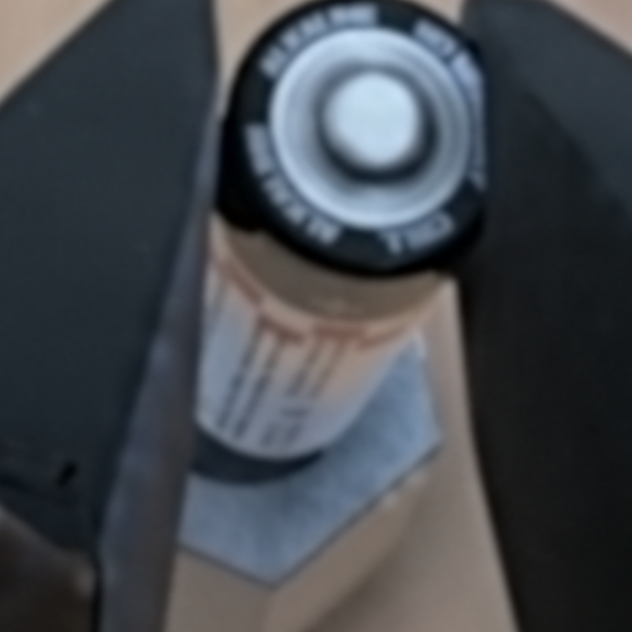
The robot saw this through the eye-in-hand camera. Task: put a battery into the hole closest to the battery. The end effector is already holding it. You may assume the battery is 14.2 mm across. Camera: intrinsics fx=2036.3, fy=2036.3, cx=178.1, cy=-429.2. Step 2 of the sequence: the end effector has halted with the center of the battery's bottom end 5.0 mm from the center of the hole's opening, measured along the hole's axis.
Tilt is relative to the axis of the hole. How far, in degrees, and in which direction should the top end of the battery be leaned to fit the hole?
3° to the left

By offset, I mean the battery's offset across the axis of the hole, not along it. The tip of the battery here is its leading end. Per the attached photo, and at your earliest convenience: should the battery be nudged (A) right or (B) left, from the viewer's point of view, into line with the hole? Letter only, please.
B

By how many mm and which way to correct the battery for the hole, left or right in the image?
2.0 mm left

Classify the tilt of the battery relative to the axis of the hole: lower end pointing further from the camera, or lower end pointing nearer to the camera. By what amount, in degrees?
4° further

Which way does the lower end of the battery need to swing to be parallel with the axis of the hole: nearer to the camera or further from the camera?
Nearer
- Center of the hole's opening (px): (240, 358)
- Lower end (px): (272, 346)
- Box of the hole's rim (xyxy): [120, 239, 360, 486]
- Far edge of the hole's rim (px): (262, 241)
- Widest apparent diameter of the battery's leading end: 219 px
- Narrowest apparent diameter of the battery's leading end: 205 px
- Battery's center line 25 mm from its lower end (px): (314, 253)
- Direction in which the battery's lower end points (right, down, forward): [-0.06, 0.54, 0.84]
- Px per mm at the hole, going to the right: 14.3
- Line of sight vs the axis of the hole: 17°
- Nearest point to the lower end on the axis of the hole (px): (244, 336)
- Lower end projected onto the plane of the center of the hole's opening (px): (268, 368)
